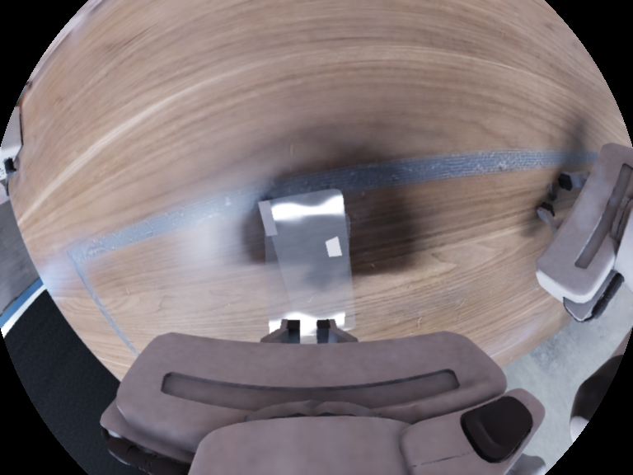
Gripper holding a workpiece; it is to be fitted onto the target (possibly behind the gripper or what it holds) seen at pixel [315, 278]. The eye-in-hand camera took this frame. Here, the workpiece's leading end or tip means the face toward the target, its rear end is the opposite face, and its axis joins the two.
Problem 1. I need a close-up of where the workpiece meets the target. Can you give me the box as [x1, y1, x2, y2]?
[170, 120, 500, 450]
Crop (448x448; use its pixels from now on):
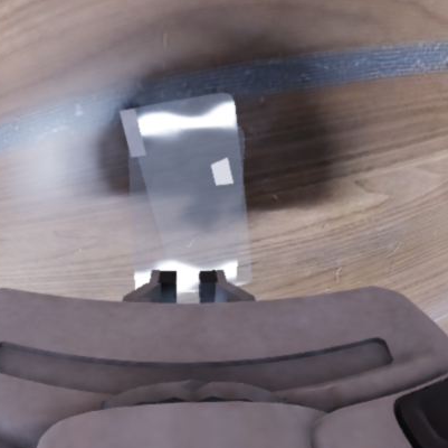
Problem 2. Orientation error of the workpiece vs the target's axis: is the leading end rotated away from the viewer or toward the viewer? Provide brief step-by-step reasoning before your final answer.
Leading end at x=185, y=258
30 mm back along its center line: x=185, y=287
If it were straight, that would be at x=185, y=299
The difference has a component of 9.7 px toward the viewer
At about 1.26 px/mm, that's 9.7 / 1.26 = 7.7 mm
Its rear end leans asin(7.7 / 30) = 15° that way, so its leading end points away from the viewer
Final answer: away
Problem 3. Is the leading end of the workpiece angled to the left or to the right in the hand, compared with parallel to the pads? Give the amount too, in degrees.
0°
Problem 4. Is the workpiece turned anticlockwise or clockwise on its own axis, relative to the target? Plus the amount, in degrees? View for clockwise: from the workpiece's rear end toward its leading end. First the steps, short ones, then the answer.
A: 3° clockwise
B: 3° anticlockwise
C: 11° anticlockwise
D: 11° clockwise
Across its leading end, its midline runs from x=133, y=257 to x=237, y=257
Matched to the target, that would run from x=135, y=265 to x=237, y=249
So it's rolled about 11° clockwise
Final answer: D
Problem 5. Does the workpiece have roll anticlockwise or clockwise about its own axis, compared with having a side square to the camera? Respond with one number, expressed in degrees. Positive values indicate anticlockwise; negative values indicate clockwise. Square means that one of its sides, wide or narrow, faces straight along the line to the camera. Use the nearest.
-1
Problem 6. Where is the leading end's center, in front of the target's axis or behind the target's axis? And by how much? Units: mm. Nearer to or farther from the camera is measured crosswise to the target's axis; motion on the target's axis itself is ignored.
behind, 7.1 mm
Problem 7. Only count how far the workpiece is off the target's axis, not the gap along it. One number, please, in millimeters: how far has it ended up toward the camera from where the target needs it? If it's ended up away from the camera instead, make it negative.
-7.1 mm
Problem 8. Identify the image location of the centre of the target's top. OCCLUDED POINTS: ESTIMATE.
x=197, y=214
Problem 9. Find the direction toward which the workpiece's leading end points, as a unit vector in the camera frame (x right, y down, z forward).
[-0.04, -0.18, 0.98]
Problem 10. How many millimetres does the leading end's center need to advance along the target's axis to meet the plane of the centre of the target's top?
33.6 mm
